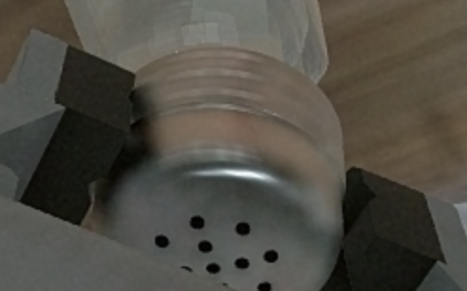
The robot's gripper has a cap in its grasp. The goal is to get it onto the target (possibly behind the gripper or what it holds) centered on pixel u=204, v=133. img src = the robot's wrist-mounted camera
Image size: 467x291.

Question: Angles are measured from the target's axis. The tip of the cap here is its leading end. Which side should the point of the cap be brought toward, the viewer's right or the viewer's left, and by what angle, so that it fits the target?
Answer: The viewer's left, 6°
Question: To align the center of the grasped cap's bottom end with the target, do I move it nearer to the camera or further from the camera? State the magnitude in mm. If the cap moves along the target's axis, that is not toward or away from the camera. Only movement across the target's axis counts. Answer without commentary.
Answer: nearer, 0.4 mm
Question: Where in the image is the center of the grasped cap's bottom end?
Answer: (221, 143)
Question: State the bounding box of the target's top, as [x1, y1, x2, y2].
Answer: [95, 44, 313, 213]
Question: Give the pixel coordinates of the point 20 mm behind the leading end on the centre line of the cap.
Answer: (214, 253)
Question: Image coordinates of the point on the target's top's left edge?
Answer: (95, 140)
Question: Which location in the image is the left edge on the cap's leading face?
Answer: (103, 144)
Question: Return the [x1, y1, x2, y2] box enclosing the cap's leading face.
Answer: [102, 47, 342, 231]
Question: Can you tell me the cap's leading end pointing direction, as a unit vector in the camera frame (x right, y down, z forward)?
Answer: [0.11, -0.52, 0.85]
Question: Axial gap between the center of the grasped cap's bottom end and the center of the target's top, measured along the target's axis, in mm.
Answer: 2.0 mm
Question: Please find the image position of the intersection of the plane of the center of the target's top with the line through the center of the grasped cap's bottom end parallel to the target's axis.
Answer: (220, 134)
